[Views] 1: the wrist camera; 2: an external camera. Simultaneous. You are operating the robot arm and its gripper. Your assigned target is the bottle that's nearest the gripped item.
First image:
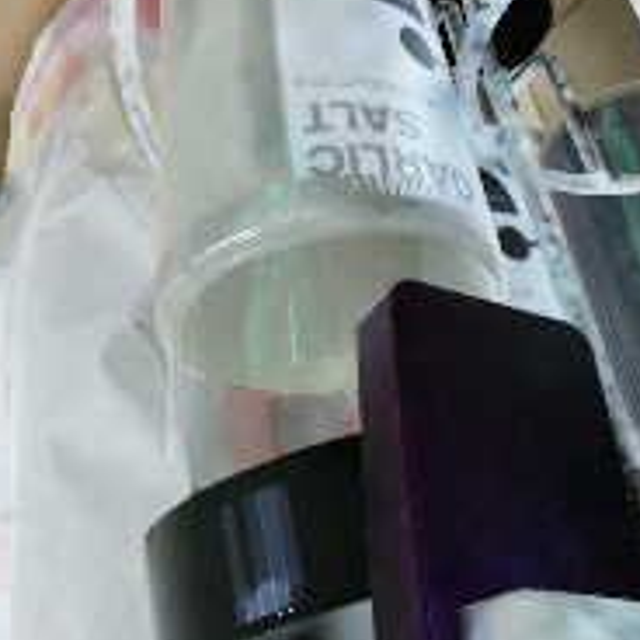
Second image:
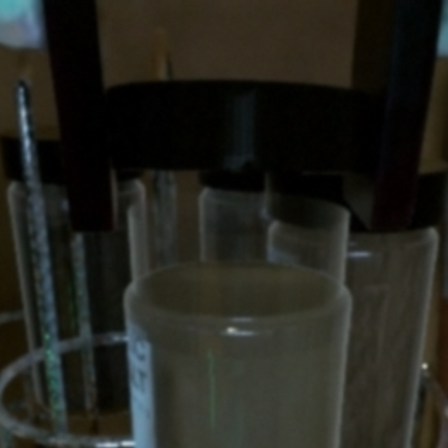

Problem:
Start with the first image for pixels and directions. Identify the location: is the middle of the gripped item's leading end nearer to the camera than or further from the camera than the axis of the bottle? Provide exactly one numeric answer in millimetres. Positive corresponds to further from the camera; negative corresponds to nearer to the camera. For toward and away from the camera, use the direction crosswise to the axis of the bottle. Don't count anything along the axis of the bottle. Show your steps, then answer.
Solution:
The first image: leading end at [359, 498], bottle at [335, 325]
The second image: leading end at [237, 171], bottle at [238, 285]
Let g be the gap along the axis, d the offset away from the first image's camera, and s the offset to the right in the first image
s ≈ 0.2 mm
In the first image it looks 17.9 mm out along the axis: 0.88 g + 0.48 d = 17.9
In the second image it looks -0.2 mm across the axis (right is positive): 0.79 d - 0.61 s = -0.2
Solving: g = 20.4 mm, d = -0.1 mm
So: -0.1

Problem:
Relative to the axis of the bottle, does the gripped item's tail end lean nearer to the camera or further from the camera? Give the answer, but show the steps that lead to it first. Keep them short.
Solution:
If it were straight, the gripped item would be seen about 72° from end-on
It's seen about 77° from end-on
Its tail end leans 77 - 72 = 5° further from the camera, so its leading end points nearer to the camera
So: Further

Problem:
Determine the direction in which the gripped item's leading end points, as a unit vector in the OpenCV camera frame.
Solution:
[-0.23, -0.77, 0.59]

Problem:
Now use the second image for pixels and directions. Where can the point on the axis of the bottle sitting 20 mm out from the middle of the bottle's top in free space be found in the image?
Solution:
[238, 174]

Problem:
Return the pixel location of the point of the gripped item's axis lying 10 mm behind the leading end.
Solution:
[237, 108]

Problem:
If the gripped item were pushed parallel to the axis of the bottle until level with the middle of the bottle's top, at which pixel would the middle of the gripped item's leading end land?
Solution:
[236, 285]

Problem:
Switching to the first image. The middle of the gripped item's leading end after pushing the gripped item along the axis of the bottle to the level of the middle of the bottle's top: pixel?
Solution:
[336, 324]
